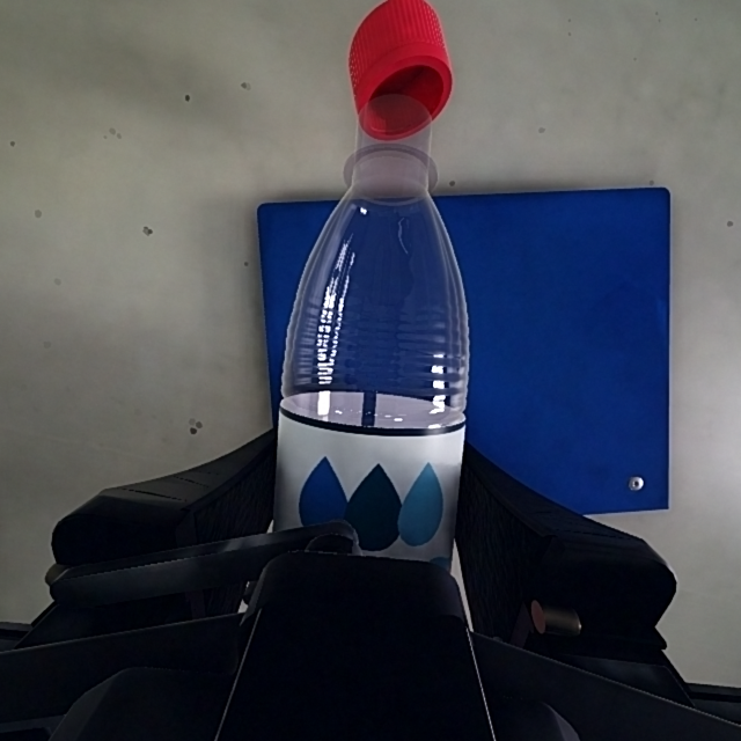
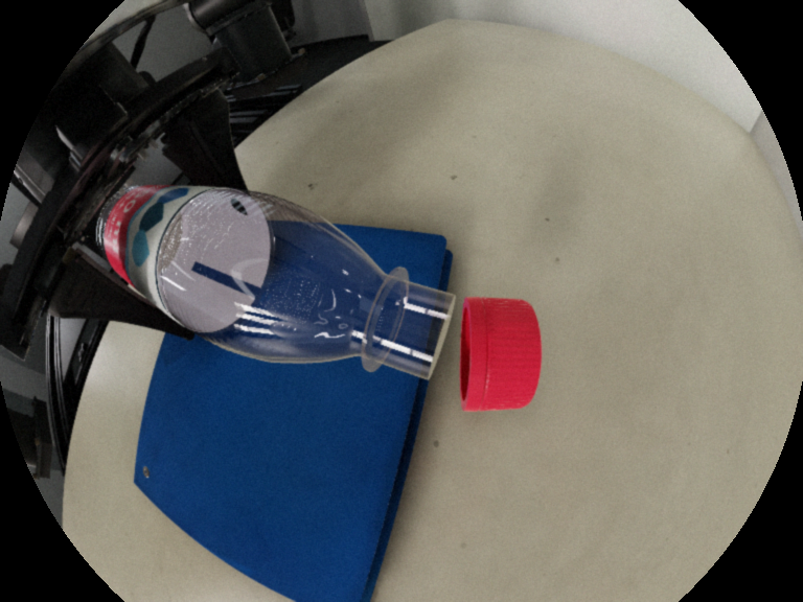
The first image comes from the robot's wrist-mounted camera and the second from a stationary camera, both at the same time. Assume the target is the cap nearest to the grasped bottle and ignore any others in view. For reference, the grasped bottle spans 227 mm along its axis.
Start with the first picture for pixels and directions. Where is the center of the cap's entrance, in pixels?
(404, 104)
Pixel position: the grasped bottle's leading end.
(394, 127)
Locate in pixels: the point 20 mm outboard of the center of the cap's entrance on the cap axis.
(416, 165)
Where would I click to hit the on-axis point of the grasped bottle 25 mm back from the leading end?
(388, 204)
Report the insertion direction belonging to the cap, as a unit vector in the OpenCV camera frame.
[-0.22, -0.97, -0.06]
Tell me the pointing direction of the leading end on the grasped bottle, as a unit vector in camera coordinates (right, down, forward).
[0.08, -1.00, -0.05]
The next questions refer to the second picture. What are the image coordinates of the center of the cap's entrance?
(464, 353)
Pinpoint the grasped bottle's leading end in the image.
(442, 337)
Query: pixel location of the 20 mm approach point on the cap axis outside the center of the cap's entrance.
(393, 352)
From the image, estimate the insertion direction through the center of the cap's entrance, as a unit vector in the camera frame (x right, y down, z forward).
[0.99, 0.01, -0.13]
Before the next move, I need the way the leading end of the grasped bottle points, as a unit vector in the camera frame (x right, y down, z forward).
[0.93, 0.28, -0.24]
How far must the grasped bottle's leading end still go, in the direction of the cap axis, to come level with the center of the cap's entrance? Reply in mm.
6.2 mm
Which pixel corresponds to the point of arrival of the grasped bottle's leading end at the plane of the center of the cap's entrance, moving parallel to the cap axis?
(464, 338)
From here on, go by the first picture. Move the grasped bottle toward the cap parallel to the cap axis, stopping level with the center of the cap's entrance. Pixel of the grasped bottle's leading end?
(390, 108)
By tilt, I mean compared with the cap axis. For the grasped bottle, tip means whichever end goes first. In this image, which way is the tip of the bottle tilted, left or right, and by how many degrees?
Right, 16 degrees
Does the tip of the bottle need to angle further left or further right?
Further left
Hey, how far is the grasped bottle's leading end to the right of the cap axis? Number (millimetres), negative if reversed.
-4.6
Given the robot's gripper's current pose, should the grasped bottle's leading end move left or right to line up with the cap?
Right
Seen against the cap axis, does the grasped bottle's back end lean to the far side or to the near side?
Near side
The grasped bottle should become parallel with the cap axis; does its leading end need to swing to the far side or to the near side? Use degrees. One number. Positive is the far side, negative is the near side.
-5
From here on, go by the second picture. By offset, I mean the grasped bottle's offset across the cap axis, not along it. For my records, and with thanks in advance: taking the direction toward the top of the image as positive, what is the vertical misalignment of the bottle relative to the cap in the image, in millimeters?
+4.4 mm
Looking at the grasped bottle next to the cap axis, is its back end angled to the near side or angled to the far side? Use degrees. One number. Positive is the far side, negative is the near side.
+4
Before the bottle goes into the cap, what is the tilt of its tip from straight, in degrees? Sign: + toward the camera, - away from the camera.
+4°
